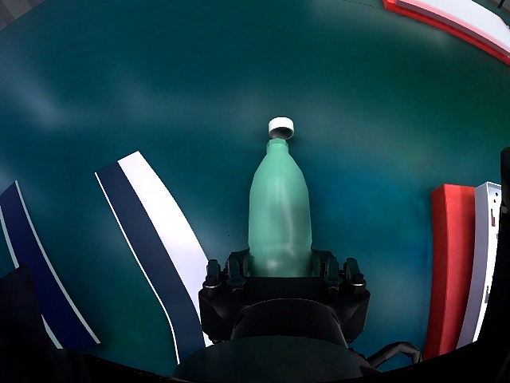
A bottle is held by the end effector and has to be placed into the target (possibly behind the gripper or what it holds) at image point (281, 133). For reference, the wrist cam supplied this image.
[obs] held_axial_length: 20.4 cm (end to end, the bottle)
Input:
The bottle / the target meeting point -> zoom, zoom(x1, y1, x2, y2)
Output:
zoom(220, 80, 350, 210)
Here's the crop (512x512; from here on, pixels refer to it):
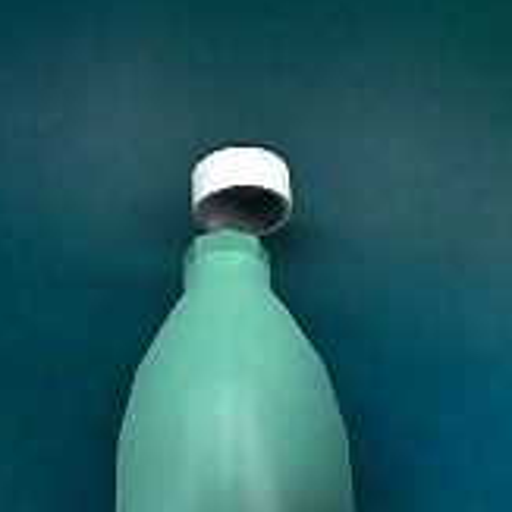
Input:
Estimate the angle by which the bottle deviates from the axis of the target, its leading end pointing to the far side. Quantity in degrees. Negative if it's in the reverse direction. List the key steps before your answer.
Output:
If it were straight, the bottle would be seen about 60° from end-on
It's seen about 51° from end-on
Its tail end leans 60 - 51 = 9° to the near side, so its leading end points to the far side
Answer: +9
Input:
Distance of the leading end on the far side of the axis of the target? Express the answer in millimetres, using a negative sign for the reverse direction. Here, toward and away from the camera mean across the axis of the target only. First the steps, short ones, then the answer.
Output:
Leading end at [226, 256], target at [242, 212]
Gap along the axis ≈ 18.4 mm
Pushed straight in, it lands at [223, 204]
Its miss has a component of 8.6 px to the near side
Scale that way ≈ 1.76 px/mm
Offset = 8.6 / 1.76 = 4.9 mm
Answer: -4.9
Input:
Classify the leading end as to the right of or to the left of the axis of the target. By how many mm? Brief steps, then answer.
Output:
Leading end at [226, 256], target at [242, 212]
Gap along the axis ≈ 18.4 mm
Pushed straight in, it lands at [223, 204]
Its miss has a component of 18.6 px left
Scale that way ≈ 3.25 px/mm
Offset = 18.6 / 3.25 = 5.7 mm
Answer: Left, 5.7 mm
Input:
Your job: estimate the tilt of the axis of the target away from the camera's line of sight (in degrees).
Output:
57°
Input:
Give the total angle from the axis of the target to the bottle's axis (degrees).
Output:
9°
